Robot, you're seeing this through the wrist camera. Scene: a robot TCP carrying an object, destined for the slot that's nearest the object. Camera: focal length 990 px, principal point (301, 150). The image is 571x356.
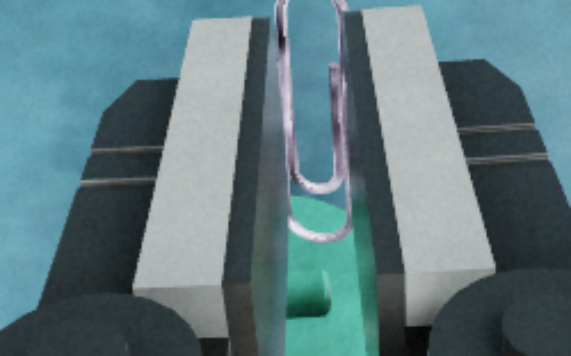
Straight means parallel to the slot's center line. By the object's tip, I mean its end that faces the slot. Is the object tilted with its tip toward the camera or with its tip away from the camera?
It's tilted 16° with its tip toward the camera.
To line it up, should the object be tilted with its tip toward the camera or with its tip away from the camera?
Tilt it 16° with its tip away from the camera.
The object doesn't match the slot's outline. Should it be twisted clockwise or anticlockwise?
anticlockwise
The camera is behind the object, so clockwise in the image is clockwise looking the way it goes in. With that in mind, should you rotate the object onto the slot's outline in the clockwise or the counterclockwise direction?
Rotate it in the counterclockwise direction.
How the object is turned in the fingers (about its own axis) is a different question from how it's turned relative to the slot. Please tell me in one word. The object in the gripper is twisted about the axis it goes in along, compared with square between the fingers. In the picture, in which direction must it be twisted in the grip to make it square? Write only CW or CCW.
CCW
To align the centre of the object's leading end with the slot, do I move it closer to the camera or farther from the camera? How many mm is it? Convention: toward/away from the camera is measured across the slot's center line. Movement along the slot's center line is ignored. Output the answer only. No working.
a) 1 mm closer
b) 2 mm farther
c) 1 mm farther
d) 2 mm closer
d
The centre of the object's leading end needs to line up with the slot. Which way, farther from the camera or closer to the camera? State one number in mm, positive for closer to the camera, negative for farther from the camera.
+2
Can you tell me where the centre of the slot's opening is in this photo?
(272, 295)
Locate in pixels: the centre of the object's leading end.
(321, 242)
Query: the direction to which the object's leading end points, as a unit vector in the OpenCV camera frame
[0.06, 0.83, 0.56]
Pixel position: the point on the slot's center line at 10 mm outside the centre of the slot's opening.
(264, 240)
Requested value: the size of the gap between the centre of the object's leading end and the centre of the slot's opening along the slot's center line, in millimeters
6
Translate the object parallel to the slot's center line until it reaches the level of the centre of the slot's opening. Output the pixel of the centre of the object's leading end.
(323, 276)
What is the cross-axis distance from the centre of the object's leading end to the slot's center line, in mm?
6
